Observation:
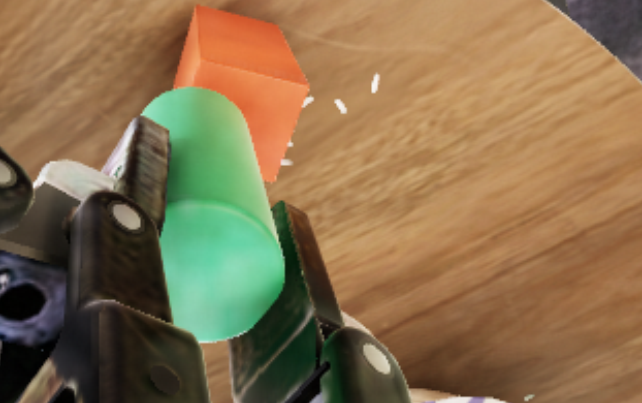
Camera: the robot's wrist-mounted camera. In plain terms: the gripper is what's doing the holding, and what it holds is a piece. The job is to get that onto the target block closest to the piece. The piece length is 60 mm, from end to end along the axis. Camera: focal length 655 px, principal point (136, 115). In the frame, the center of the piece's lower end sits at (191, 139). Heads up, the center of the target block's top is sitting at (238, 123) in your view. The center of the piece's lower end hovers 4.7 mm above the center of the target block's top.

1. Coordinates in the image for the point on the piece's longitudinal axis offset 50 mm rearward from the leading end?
(195, 248)
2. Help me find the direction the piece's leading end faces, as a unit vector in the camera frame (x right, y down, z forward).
[0.07, -0.37, 0.93]
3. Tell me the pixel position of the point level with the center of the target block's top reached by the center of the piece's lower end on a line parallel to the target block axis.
(191, 131)
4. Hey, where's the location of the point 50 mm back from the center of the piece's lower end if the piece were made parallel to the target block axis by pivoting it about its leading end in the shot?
(194, 251)
